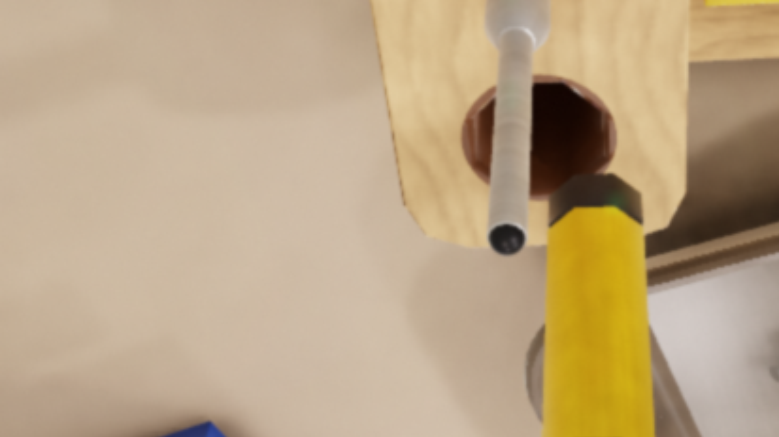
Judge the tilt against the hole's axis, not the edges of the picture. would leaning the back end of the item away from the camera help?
no

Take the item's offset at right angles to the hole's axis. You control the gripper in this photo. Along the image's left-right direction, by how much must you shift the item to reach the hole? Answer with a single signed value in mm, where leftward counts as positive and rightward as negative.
+8.4 mm

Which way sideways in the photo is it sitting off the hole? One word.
right

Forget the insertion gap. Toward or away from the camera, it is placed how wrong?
Too much toward the camera

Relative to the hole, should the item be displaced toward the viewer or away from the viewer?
Away from the viewer

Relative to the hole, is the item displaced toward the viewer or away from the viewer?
Toward the viewer
